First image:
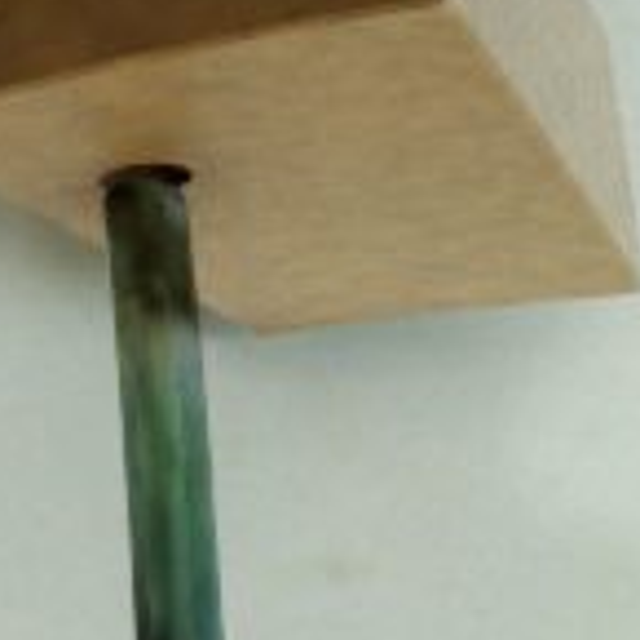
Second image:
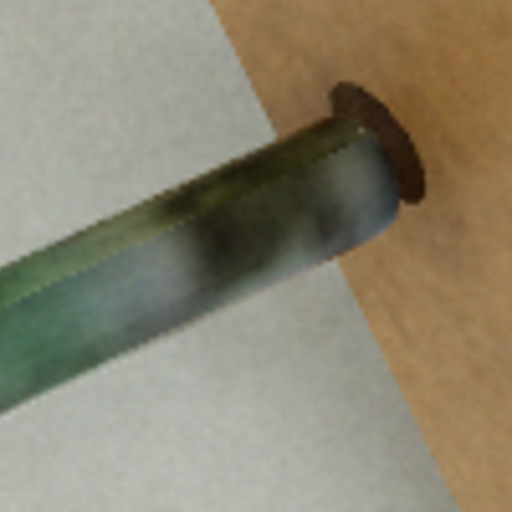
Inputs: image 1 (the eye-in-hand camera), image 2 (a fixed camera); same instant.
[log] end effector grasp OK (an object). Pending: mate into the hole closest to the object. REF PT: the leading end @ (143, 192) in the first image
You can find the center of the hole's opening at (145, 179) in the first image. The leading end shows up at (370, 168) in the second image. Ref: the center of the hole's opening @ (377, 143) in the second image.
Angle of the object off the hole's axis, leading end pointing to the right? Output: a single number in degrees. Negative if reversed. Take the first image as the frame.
+1
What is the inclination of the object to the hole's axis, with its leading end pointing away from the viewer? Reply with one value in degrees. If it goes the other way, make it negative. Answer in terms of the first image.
+12
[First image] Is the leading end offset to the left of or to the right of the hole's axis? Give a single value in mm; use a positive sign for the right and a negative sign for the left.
-0.4
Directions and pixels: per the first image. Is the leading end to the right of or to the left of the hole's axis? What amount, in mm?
Left, 0.4 mm
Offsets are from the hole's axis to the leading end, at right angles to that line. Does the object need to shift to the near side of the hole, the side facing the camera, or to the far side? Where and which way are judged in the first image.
near
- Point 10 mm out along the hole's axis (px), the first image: (156, 272)
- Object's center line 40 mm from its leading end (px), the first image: (171, 559)
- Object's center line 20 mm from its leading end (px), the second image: (120, 285)
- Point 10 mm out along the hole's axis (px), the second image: (260, 227)
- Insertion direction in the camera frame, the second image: [0.73, -0.54, 0.43]
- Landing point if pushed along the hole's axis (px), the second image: (379, 162)
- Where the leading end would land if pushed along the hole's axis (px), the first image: (142, 185)
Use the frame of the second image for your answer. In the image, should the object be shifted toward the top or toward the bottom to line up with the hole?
Toward the top
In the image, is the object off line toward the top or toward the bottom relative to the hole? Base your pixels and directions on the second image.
Toward the bottom
